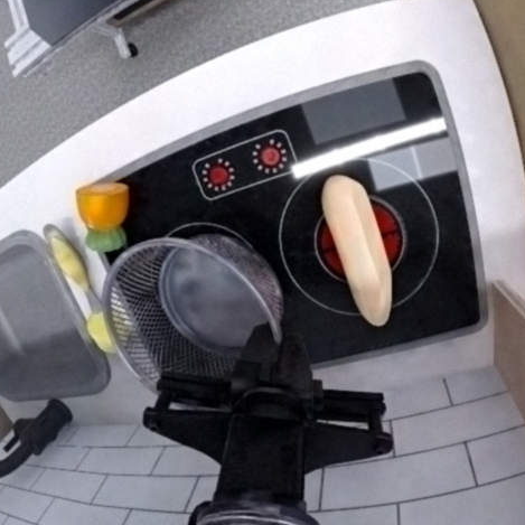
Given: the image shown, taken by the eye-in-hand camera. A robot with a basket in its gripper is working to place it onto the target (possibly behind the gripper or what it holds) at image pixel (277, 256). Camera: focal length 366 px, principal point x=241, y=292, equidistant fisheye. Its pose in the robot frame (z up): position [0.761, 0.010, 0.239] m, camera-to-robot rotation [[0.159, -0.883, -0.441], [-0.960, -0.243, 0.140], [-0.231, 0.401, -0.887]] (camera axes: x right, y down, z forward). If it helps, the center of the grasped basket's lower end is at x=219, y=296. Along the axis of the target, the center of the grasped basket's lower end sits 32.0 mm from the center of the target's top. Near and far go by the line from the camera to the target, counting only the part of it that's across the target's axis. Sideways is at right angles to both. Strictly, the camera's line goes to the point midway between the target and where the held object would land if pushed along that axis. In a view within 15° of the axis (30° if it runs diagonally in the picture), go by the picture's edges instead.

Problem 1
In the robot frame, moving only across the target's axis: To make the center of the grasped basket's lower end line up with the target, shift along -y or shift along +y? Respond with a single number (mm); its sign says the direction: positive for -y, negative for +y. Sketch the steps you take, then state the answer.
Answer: Move right ≈ 19.2 mm, along [-0.31, -0.95, 0.00]
Move farther from the camera ≈ -31.9 mm, along [-0.95, 0.31, 0.00]
y: 19.2 × -0.95 + -31.9 × 0.31 = -28.1 mm
Answer: +28.1

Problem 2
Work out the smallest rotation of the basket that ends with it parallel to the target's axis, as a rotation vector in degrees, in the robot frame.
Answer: [7, 4, 0]

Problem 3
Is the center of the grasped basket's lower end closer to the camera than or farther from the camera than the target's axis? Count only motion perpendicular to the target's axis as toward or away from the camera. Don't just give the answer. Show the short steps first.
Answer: Leading end at x=219, y=296, target at x=277, y=256
Gap along the axis ≈ 32.0 mm
Pushed straight on, it lands at x=232, y=278
Its miss has a component of 42.0 px farther from the camera
Scale that way ≈ 1.32 px/mm
Offset = 42.0 / 1.32 = 31.8 mm
Answer: farther

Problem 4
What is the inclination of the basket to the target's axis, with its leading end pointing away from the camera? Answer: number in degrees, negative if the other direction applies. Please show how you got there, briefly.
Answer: If it were straight, the basket would be seen about 30° from end-on
It's seen about 36° from end-on
Its tail end leans 36 - 30 = 6° farther from the camera, so its leading end points closer to the camera
Answer: -6

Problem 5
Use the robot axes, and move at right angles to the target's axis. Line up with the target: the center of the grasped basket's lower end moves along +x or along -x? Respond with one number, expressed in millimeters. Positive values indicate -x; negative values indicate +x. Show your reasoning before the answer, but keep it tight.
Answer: Move right ≈ 19.2 mm, along [-0.31, -0.95, 0.00]
Move farther from the camera ≈ -31.9 mm, along [-0.95, 0.31, 0.00]
x: 19.2 × -0.31 + -31.9 × -0.95 = 24.4 mm
Answer: -24.4

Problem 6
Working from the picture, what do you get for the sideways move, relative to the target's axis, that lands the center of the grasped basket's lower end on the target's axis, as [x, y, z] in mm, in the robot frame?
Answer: [24.3, -28.2, 0.0]
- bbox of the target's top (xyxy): [80, 66, 481, 388]
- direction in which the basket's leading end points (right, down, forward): [0.35, -0.43, 0.83]
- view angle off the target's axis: 20 degrees
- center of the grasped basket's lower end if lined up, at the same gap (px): x=270, y=272
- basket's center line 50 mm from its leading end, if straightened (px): x=192, y=335
